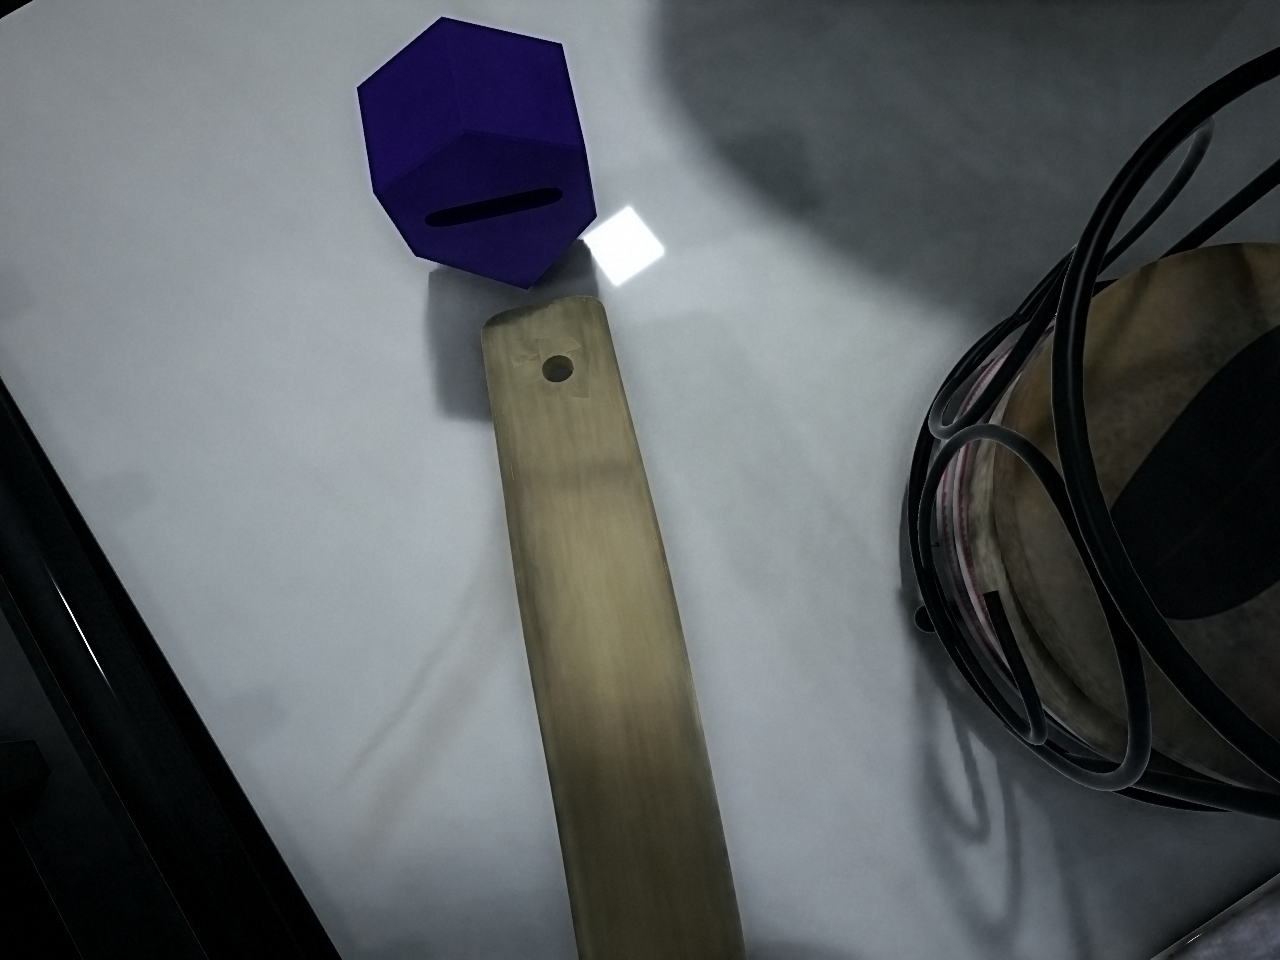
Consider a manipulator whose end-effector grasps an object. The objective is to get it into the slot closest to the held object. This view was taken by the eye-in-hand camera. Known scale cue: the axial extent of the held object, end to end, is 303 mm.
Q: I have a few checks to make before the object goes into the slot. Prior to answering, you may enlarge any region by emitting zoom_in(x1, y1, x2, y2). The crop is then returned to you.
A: zoom_in(130, 120, 900, 890)
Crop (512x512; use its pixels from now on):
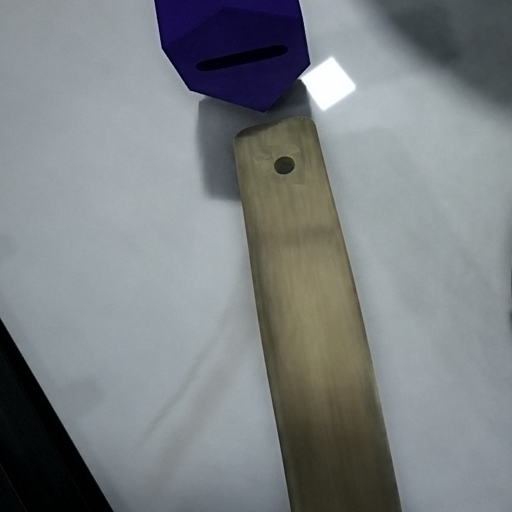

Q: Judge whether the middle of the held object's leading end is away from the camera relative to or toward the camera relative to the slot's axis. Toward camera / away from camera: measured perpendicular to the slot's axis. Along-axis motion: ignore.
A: Away

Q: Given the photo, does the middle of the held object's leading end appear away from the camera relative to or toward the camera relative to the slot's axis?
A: Away

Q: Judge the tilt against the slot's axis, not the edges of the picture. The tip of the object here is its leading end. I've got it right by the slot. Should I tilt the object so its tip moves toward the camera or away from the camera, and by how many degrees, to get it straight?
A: Tip toward the camera, 15°

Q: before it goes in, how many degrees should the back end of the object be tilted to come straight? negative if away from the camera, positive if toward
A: -15°

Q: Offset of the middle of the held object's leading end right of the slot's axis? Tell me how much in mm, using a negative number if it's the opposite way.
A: 5.2

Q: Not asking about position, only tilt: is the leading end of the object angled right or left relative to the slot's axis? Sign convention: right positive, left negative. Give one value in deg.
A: 1
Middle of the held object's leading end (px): (273, 126)
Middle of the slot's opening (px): (242, 58)
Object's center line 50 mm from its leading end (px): (300, 266)
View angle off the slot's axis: 57°
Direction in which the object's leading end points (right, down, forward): [-0.21, -0.86, 0.46]
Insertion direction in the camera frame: [-0.21, -0.95, 0.21]
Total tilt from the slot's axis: 15°
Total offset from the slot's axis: 14.8 mm
